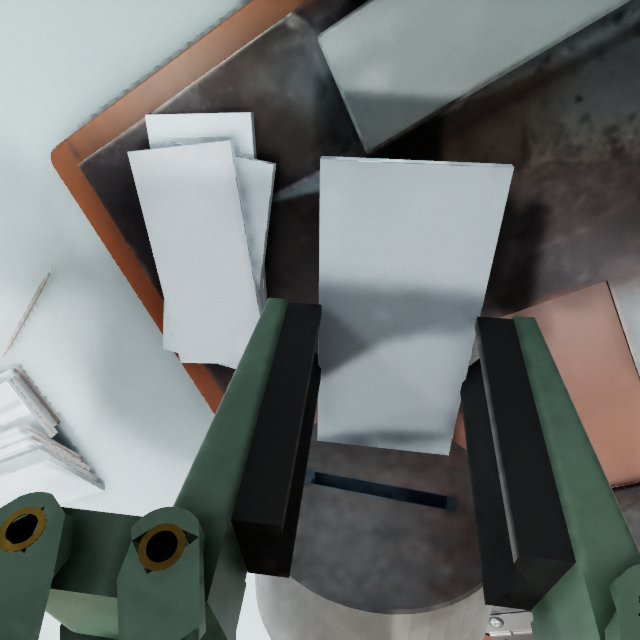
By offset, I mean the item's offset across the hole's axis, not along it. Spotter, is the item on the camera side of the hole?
No

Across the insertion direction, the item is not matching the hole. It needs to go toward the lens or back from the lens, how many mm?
Toward the lens, 2.3 mm.

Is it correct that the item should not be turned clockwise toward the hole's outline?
No

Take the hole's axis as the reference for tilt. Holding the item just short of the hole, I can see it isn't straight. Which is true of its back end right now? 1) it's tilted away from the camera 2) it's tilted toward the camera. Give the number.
2

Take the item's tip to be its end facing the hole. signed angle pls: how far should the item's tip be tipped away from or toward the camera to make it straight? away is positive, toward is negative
-8.1°

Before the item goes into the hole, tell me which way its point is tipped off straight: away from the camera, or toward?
Away
